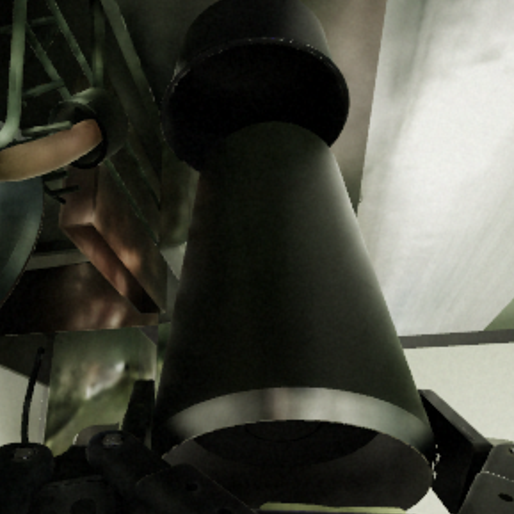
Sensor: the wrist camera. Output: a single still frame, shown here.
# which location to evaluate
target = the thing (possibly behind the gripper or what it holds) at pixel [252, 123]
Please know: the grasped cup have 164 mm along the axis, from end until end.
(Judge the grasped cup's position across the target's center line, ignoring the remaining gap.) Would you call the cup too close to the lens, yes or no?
No
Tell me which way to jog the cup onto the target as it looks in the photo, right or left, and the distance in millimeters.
Left, 5.9 millimeters
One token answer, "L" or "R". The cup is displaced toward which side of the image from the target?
R
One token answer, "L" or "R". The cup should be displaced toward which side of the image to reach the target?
L
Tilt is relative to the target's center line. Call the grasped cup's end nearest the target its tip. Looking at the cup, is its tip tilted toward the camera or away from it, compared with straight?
away
